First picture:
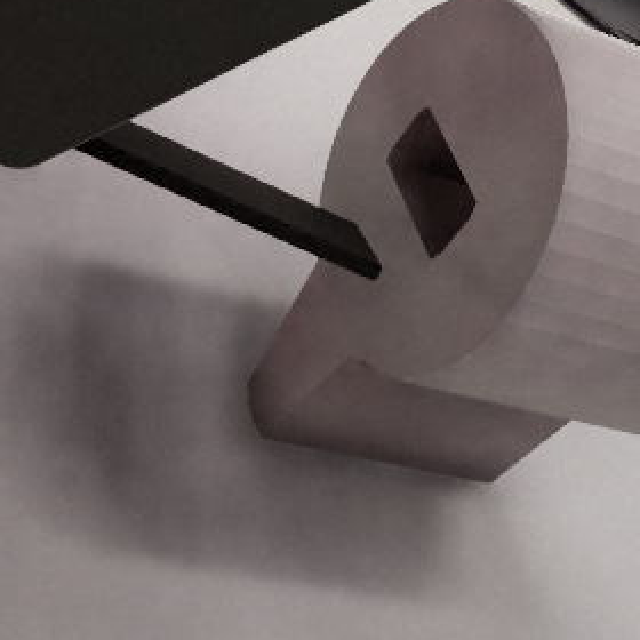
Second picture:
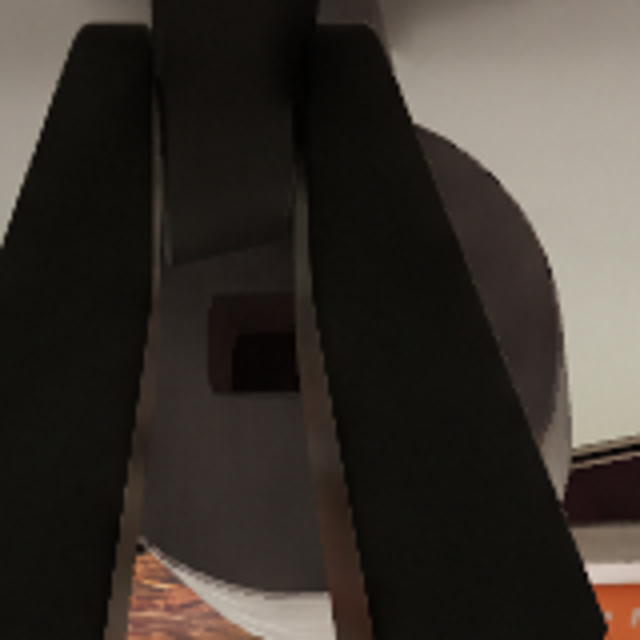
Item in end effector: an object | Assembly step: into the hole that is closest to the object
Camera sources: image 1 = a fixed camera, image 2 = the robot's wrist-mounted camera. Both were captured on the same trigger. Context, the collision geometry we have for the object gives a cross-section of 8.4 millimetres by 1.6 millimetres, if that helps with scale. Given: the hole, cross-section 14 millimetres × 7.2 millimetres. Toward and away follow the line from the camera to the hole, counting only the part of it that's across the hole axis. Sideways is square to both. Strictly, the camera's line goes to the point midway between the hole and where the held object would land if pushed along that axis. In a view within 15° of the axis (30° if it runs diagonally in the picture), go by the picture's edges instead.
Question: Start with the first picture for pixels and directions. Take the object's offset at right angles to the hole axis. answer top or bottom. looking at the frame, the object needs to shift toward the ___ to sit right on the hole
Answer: top
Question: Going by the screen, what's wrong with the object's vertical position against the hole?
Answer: It's low
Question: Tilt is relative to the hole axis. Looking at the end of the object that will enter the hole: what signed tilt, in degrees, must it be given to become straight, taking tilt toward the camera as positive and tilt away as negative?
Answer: -6.4°
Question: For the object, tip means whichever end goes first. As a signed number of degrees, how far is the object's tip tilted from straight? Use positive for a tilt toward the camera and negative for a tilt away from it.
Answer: +6.4°
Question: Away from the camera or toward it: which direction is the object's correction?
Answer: Away from the camera.
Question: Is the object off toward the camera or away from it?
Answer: toward
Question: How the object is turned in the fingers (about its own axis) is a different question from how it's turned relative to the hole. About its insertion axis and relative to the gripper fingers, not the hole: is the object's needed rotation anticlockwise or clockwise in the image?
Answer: clockwise
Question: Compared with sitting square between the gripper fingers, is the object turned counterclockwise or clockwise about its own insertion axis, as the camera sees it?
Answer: Counterclockwise
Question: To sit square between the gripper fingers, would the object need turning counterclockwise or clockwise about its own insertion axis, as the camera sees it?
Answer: Clockwise
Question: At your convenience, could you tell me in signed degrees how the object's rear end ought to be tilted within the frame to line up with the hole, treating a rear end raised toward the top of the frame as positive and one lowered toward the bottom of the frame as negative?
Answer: -7.9°
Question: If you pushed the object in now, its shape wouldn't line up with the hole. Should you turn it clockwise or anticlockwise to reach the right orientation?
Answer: Turn it clockwise.
